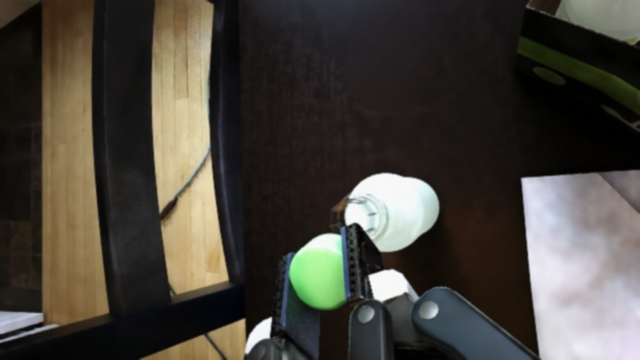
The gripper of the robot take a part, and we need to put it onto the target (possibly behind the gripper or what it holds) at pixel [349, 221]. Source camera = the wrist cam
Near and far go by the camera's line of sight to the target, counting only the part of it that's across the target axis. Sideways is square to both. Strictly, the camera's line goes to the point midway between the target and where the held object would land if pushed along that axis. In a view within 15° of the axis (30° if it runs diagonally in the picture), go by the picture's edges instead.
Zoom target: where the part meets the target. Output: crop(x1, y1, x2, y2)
crop(250, 140, 460, 350)
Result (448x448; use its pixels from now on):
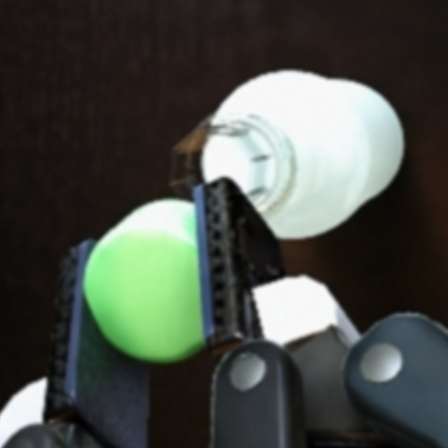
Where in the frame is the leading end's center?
[176, 263]
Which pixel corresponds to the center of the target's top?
[211, 172]
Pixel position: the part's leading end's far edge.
[119, 284]
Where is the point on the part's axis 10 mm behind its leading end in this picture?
[162, 280]
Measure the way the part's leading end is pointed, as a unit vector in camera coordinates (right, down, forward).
[0.29, -0.09, 0.95]
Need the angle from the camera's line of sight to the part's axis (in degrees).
23
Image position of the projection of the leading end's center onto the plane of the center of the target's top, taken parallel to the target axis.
[209, 247]
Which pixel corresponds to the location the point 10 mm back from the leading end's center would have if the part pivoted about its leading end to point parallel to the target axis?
[156, 273]
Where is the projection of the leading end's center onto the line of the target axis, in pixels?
[178, 180]
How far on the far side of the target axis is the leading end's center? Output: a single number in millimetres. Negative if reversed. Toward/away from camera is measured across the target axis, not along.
6
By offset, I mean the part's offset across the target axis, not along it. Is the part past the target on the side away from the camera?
Yes
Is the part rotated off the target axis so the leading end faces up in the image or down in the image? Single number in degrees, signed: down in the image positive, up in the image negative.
-8
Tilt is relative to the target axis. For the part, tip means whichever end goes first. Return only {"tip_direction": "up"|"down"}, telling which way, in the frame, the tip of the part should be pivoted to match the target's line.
{"tip_direction": "down"}
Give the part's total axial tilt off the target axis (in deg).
9
